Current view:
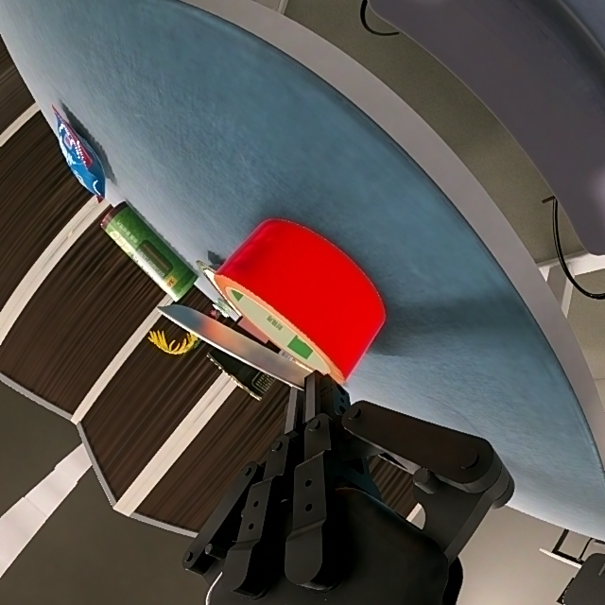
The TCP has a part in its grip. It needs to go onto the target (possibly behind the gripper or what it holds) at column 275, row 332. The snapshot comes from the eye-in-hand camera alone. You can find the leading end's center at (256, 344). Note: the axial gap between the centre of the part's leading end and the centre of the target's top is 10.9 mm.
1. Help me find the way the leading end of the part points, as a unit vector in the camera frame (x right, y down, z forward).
[0.45, -0.86, 0.22]
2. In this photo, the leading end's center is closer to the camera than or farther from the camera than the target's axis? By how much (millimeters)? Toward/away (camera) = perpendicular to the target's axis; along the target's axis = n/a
Can't tell exactly from this view: probably between 26 mm farther and 43 mm farther. I'd look again from closer, or from another side.
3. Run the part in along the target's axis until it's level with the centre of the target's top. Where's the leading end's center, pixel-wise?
(266, 332)
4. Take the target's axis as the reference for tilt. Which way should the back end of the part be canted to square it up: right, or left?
It should be canted left.
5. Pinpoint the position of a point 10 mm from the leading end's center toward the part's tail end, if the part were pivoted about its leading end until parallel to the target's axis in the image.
(247, 355)
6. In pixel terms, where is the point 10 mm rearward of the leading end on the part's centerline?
(249, 357)
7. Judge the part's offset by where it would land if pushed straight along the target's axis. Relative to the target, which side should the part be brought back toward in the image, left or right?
Right
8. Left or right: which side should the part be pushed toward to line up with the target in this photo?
right
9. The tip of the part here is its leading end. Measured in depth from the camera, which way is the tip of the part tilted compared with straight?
Toward the camera
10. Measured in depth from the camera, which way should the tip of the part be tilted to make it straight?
Away from the camera
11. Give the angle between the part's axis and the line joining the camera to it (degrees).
89
